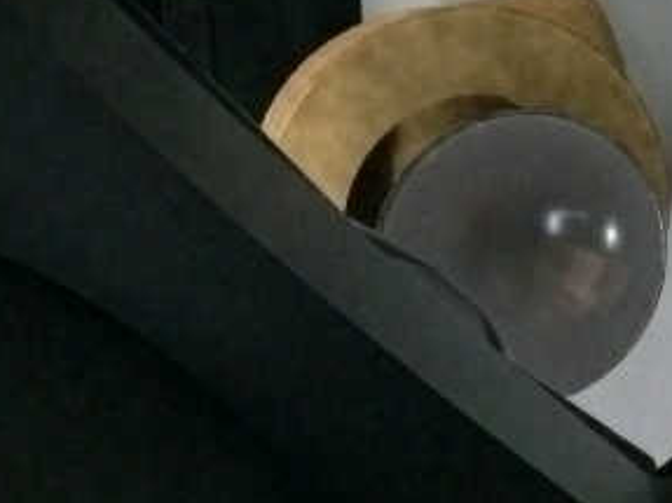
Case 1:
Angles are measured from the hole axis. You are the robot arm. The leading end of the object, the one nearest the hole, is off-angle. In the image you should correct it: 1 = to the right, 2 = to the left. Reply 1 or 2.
2

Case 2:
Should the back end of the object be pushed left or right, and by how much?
Right, 4°

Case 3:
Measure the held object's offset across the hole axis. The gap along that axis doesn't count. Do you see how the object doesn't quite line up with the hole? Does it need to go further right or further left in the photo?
It needs to go further left.

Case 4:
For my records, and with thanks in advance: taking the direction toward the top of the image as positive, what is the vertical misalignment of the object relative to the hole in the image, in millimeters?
-2 mm

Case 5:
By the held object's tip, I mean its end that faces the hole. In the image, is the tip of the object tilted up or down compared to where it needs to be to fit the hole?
down

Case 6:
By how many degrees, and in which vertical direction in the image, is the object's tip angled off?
3° down

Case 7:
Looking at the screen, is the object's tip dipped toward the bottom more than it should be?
Yes
